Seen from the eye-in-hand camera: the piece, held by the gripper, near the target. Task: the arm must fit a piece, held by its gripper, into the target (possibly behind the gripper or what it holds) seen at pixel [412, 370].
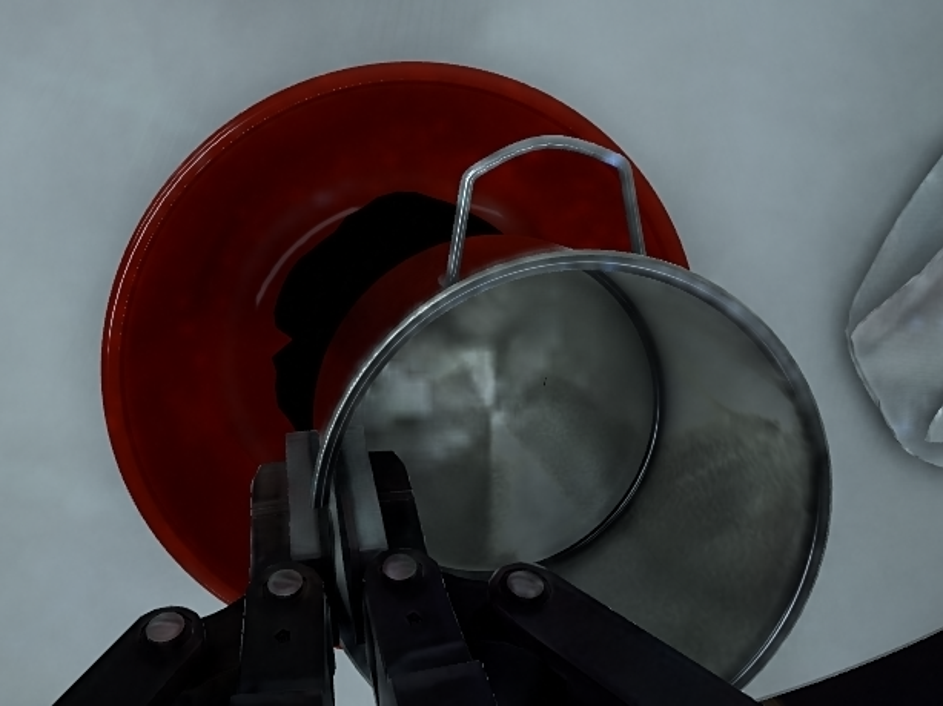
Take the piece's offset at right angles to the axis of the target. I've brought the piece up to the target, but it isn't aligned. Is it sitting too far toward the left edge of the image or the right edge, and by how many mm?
The right edge, 16.8 mm

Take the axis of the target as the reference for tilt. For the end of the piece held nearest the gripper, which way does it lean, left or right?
left

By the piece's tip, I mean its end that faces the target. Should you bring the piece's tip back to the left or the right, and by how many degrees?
The left, 1.7°

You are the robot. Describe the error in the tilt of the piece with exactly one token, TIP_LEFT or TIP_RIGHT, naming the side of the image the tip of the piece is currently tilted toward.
TIP_RIGHT

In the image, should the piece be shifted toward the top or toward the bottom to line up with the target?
Toward the top

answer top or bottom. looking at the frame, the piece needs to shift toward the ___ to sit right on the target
top

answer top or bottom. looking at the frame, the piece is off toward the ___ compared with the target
bottom
